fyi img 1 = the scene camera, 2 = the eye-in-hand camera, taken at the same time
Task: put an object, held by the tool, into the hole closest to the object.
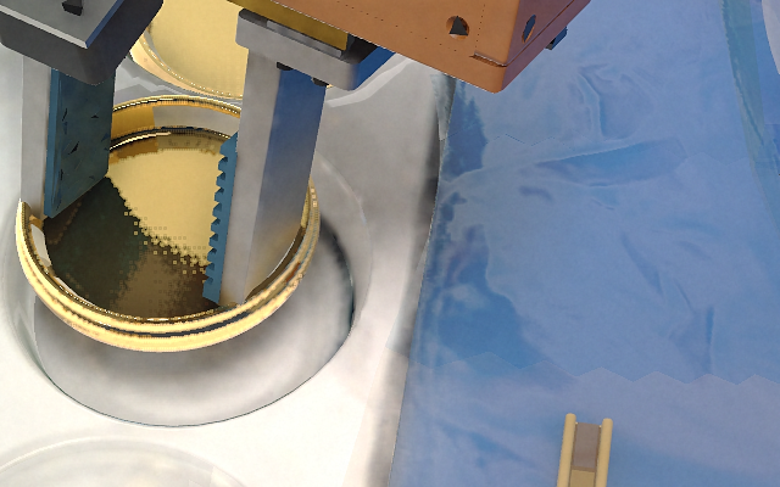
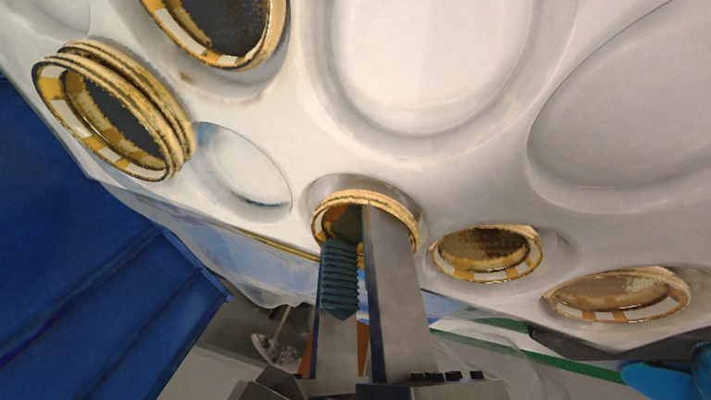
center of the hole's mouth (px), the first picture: [185, 259]
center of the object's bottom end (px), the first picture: [170, 233]
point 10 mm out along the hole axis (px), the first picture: [181, 233]
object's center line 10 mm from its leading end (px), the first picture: [166, 206]
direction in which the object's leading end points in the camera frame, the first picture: [0.00, 0.60, 0.80]
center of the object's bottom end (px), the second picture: [365, 227]
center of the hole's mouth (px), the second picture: [359, 225]
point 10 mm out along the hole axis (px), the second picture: [355, 237]
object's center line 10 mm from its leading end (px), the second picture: [361, 240]
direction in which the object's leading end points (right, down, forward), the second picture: [0.23, -0.66, 0.71]
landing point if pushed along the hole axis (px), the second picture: [366, 223]
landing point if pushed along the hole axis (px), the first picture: [171, 243]

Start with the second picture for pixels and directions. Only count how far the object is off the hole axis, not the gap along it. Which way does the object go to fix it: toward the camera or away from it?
Away from the camera, 3.7 mm.

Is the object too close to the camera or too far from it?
Too close

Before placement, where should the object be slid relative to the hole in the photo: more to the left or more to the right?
It should be slid more to the left.

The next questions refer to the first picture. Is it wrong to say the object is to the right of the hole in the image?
Yes

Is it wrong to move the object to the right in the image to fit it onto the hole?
No
